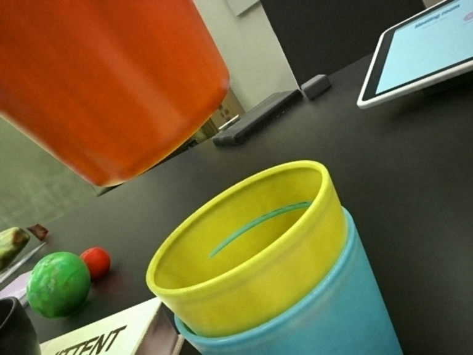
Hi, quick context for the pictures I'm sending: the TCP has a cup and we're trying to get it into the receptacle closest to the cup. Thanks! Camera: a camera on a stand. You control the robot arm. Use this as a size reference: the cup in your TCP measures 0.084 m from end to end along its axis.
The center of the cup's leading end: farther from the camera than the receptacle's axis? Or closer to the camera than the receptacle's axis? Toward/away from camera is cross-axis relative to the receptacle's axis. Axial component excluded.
Closer
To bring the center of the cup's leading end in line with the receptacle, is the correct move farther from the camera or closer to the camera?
Farther
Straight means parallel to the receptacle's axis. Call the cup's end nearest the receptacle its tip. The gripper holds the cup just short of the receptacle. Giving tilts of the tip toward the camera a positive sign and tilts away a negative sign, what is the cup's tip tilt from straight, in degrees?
-8°
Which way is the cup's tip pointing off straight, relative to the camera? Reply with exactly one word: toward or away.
away
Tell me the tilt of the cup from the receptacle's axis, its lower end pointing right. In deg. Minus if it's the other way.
6
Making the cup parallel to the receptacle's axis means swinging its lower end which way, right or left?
Left
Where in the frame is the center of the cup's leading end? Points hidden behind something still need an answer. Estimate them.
(167, 134)
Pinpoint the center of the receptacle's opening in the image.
(232, 217)
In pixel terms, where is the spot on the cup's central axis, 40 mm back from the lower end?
(79, 29)
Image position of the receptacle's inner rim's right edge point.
(312, 163)
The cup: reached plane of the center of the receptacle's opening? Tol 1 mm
No
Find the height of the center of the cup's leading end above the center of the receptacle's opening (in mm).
39 mm
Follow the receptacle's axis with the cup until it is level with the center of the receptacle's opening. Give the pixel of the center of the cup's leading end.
(229, 227)
